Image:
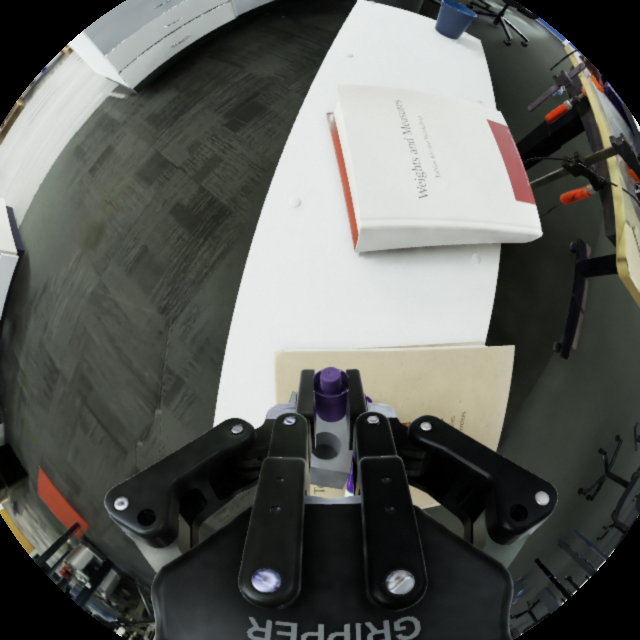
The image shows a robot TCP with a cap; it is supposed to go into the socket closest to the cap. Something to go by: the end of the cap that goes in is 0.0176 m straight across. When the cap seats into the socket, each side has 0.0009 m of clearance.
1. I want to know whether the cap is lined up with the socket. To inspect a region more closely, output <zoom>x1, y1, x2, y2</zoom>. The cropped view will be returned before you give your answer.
<zoom>240, 340, 370, 470</zoom>
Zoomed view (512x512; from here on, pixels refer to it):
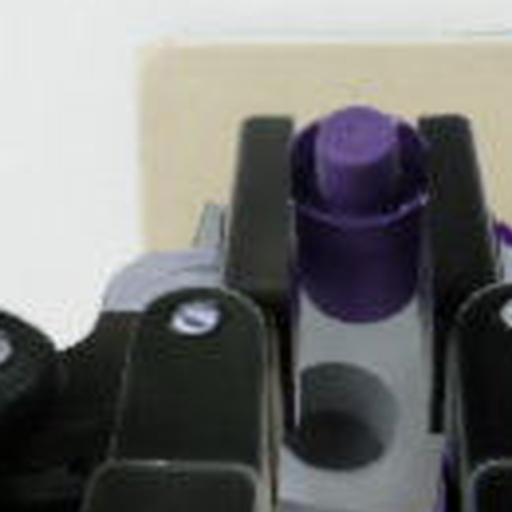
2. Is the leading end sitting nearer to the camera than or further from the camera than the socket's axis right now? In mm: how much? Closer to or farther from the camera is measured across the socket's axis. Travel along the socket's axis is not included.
further, 6 mm
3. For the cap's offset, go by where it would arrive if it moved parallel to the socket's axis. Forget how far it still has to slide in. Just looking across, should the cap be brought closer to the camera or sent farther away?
closer
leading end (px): (360, 276)
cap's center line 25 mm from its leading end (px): (358, 155)
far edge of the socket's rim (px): (346, 363)
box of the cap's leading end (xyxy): [301, 229, 420, 326]
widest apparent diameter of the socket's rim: 127 px
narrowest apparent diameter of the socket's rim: 108 px
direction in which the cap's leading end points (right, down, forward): [0.04, 0.81, 0.58]
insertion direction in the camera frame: [-0.07, 0.82, 0.57]
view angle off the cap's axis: 34°
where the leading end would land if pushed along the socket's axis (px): (341, 384)
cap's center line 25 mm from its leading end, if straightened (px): (381, 153)
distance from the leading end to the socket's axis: 6 mm
